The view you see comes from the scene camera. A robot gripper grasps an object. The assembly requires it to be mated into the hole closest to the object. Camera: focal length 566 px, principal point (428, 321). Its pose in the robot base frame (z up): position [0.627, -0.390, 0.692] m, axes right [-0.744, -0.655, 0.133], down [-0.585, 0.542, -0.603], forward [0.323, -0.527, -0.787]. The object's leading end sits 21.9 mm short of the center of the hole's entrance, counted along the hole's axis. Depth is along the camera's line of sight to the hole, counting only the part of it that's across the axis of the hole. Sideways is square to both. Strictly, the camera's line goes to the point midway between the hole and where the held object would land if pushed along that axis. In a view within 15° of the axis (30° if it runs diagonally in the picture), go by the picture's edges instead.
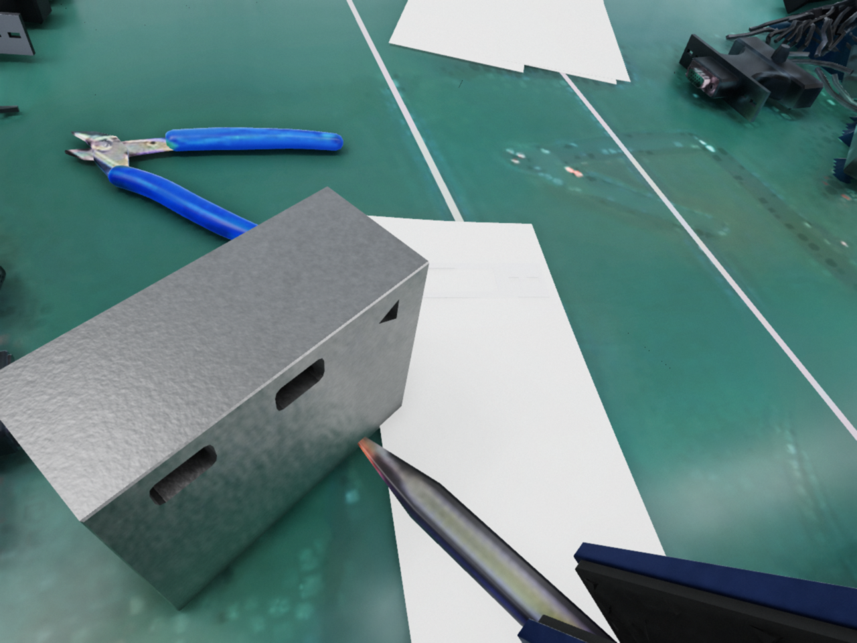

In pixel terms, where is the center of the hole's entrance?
(300, 384)
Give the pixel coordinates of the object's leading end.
(361, 440)
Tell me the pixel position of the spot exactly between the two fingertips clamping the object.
(589, 638)
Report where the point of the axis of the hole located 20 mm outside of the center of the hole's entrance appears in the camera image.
(357, 436)
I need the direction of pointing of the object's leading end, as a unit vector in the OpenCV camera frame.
[-0.74, -0.59, 0.33]
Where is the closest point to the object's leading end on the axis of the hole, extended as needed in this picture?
(362, 441)
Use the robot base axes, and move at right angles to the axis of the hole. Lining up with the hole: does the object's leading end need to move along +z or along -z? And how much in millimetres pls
1.7 mm -z
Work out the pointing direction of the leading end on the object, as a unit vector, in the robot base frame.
[1.00, -0.01, 0.00]
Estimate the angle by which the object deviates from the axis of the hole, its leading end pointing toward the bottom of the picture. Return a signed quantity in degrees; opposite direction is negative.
0
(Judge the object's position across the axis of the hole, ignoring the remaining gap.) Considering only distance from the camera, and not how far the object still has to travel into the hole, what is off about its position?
It is too close to the camera
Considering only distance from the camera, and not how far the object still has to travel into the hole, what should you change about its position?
Move it farther from the camera
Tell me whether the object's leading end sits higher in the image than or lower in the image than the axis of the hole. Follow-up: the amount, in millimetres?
0.1 mm higher
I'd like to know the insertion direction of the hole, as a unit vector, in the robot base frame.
[1.00, 0.00, 0.00]
